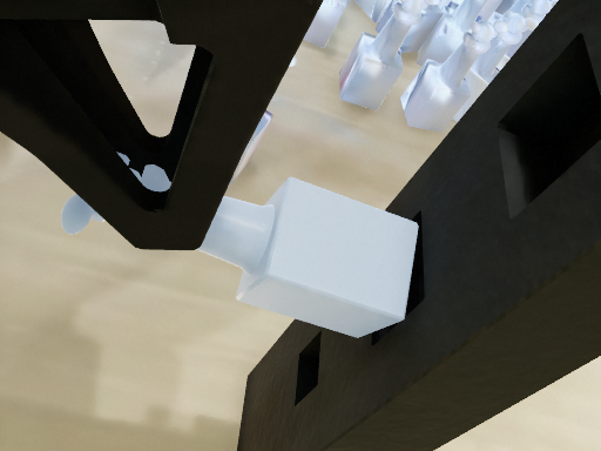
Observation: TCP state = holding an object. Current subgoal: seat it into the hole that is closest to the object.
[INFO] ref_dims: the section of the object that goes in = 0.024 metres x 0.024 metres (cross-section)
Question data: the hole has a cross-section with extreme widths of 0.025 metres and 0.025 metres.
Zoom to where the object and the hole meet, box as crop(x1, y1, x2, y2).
crop(140, 110, 470, 440)
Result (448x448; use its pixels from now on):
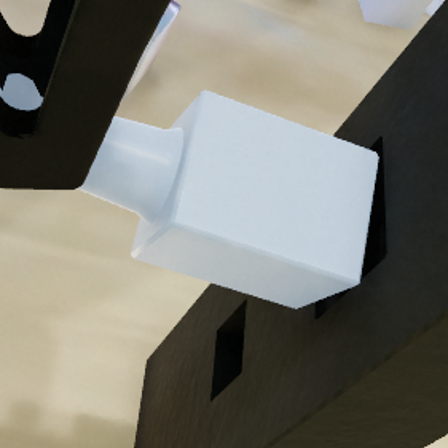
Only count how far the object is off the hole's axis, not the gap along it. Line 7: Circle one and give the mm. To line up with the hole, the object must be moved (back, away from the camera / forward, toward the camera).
Forward, toward the camera, 1.5 mm
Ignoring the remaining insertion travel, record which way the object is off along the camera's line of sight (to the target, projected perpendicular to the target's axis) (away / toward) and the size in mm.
Away, 1.5 mm
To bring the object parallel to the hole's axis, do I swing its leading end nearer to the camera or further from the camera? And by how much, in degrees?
0°
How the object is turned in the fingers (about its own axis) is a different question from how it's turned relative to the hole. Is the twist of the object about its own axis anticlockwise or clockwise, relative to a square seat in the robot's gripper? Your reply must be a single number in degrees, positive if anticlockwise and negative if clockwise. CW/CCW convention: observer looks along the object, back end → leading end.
-23
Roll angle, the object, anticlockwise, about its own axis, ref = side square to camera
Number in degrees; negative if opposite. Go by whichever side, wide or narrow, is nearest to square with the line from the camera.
22
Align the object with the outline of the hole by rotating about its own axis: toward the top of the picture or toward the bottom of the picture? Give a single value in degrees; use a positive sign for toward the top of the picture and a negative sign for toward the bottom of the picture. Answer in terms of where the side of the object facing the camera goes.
16
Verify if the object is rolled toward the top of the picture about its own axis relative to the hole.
no
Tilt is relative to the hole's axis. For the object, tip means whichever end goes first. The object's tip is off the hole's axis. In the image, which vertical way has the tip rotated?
Down
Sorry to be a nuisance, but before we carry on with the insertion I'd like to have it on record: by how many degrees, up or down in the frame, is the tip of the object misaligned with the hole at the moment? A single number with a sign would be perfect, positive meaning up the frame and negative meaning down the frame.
-2°
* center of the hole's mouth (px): (348,228)
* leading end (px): (338,234)
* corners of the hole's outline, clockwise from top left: (382,133), (387,256), (314,321), (316,206)
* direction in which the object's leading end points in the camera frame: [0.92, 0.32, 0.24]
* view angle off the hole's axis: 67°
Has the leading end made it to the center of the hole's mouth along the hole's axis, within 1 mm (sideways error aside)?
yes
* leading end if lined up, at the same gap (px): (343,227)
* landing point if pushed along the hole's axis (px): (342,235)
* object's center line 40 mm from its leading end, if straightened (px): (123,169)
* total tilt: 2°
